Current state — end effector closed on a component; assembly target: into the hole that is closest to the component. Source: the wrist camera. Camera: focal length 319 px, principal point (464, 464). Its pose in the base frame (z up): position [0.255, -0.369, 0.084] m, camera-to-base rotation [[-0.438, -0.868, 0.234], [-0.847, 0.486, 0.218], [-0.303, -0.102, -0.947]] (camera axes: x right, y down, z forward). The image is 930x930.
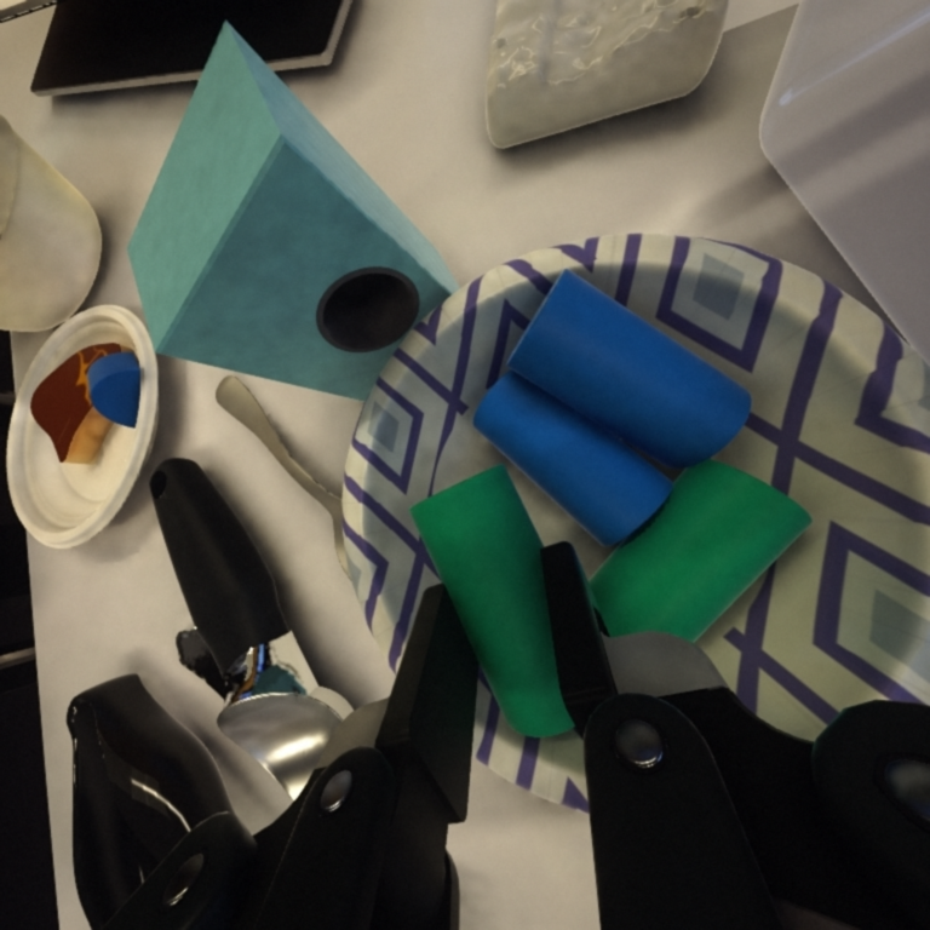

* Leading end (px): (456, 485)
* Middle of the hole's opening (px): (371, 315)
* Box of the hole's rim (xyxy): [322, 273, 414, 348]
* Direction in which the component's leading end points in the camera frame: [-0.43, -0.90, 0.07]
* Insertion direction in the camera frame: [-0.44, -0.87, 0.23]
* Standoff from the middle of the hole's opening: 61.1 mm
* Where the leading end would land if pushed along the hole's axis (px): (372, 315)
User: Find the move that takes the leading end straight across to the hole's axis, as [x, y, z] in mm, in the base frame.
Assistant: [0.0, 0.4, 0.3]
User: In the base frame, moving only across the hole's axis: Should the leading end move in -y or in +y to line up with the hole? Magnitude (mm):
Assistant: +y, 0.4 mm
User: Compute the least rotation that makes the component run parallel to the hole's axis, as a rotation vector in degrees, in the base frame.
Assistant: [0, 9, 3]
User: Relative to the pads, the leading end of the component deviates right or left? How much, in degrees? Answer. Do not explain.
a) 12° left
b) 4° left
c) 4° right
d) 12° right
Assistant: b
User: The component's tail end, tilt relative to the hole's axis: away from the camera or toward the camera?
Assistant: Away
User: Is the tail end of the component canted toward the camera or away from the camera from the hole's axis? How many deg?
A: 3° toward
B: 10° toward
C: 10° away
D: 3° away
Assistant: C
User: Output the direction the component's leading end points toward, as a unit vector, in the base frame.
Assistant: [0.99, -0.06, 0.16]
